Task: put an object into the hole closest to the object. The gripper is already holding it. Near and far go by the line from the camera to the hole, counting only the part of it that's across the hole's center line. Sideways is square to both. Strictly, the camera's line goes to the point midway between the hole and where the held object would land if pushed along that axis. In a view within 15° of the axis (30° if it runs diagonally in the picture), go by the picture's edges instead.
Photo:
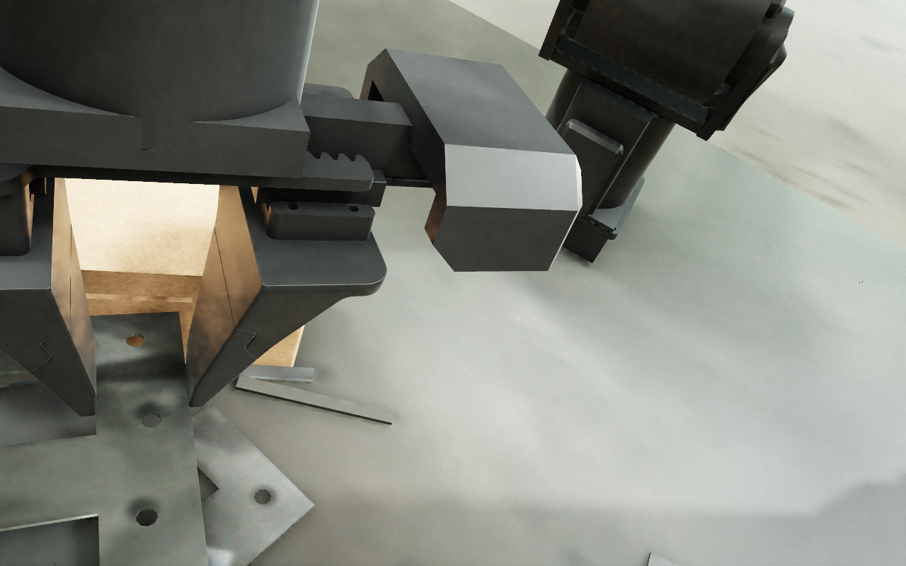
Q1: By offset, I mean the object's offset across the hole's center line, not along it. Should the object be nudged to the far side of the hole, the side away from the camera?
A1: No
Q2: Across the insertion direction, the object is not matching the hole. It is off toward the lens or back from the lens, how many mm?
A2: Back from the lens, 2.3 mm.
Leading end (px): (90, 317)
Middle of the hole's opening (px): (104, 296)
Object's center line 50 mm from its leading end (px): (93, 470)
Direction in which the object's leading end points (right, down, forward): [-0.31, -0.75, 0.59]
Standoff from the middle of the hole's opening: 6.4 mm
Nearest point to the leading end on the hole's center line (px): (102, 313)
